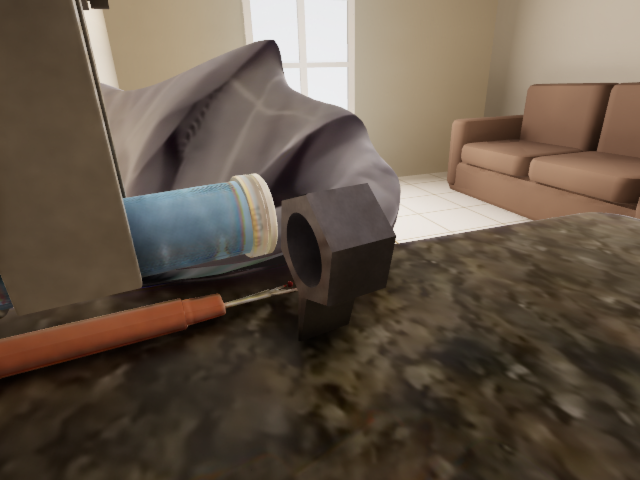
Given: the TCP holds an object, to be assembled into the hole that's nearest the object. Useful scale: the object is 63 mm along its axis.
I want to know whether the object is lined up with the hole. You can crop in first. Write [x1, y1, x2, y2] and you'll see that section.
[70, 30, 380, 340]
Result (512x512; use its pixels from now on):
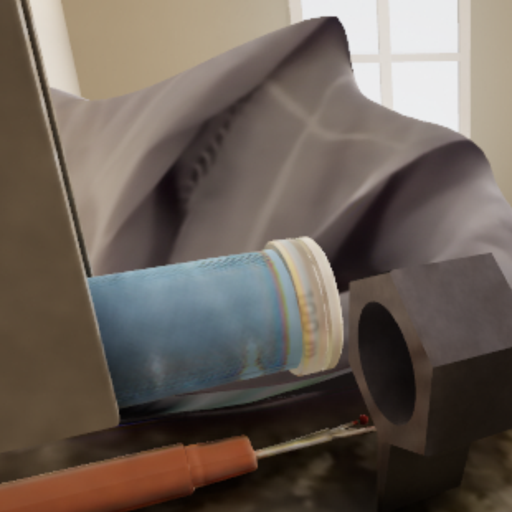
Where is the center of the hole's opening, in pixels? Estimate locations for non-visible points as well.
[384, 363]
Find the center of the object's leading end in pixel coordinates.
[319, 302]
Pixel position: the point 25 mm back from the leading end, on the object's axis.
[145, 335]
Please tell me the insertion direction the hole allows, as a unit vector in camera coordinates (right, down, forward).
[0.87, -0.21, 0.44]
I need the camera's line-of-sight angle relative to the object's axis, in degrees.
72°
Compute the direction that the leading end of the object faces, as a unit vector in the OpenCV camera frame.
[0.88, -0.21, 0.43]
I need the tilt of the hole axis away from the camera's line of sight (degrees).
67°
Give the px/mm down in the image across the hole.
5.8
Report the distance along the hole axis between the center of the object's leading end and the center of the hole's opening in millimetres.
11.8 mm
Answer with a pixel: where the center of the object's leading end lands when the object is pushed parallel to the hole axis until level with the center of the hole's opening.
[388, 289]
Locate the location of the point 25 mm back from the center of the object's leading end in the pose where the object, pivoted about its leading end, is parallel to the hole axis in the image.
[146, 336]
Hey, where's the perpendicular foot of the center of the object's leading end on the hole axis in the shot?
[320, 379]
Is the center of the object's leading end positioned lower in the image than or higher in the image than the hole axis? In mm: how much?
higher, 11.9 mm
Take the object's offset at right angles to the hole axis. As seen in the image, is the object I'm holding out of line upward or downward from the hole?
upward
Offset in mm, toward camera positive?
8.1 mm
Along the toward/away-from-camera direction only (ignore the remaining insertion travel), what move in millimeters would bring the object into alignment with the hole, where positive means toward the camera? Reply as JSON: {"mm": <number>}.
{"mm": -8.1}
